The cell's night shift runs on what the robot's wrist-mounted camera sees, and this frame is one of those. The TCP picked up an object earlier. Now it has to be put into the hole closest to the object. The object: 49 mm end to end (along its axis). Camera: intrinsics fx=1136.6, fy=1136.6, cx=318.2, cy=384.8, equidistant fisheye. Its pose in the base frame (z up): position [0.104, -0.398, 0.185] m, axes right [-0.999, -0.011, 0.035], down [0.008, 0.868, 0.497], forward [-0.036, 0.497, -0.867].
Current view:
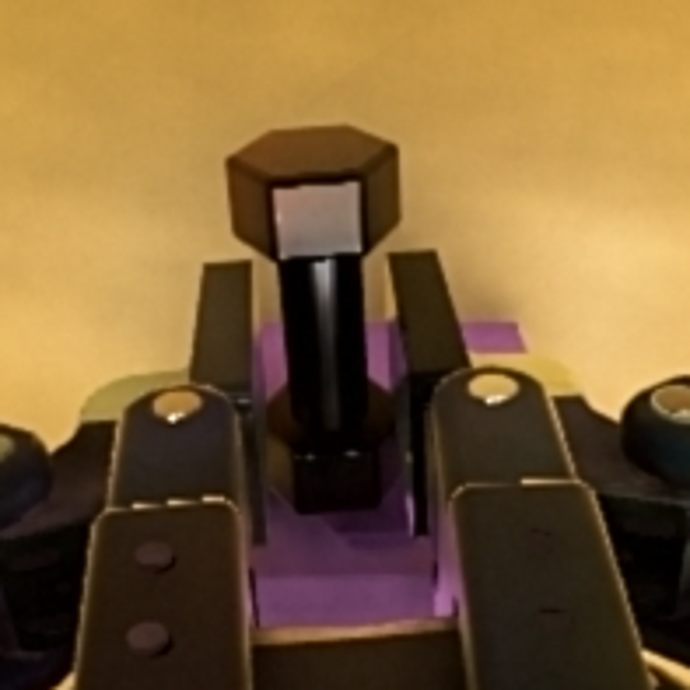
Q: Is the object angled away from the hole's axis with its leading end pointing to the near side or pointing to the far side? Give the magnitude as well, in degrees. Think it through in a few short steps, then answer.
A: If it were straight, the object would be seen about 56° from end-on
It's seen about 54° from end-on
Its back end leans 56 - 54 = 2° to the near side, so its leading end points to the far side
=> far side, 2°
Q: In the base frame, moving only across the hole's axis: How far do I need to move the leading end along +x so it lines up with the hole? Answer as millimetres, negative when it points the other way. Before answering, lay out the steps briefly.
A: Move right ≈ 8.7 mm, along [-1.00, 0.00, 0.09]
Move to the far side ≈ -1.4 mm, along [-0.09, 0.00, -1.00]
x: 8.7 × -1.0 + -1.4 × -0.09 = -8.6 mm
=> -8.6
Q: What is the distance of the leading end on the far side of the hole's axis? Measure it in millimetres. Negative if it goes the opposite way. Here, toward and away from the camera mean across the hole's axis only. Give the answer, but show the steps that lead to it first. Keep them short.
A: Leading end at [334, 478], hole at [395, 494]
Gap along the axis ≈ 1.4 mm
Pushed straight in, it lands at [334, 486]
Its miss has a component of 5.6 px to the far side
Scale that way ≈ 4.03 px/mm
Offset = 5.6 / 4.03 = 1.4 mm
=> 1.4
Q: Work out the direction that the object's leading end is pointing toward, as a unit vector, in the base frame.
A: [-0.08, 1.00, -0.03]
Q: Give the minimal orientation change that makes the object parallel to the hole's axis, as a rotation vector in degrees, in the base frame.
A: [2, 0, -4]
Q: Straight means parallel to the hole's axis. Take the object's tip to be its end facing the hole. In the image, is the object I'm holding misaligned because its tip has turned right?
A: Yes
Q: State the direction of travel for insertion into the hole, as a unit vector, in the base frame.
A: [0.00, 1.00, 0.00]
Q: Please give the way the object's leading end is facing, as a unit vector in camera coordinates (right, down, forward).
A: [0.06, 0.85, 0.52]
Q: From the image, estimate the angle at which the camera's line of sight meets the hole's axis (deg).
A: 55°
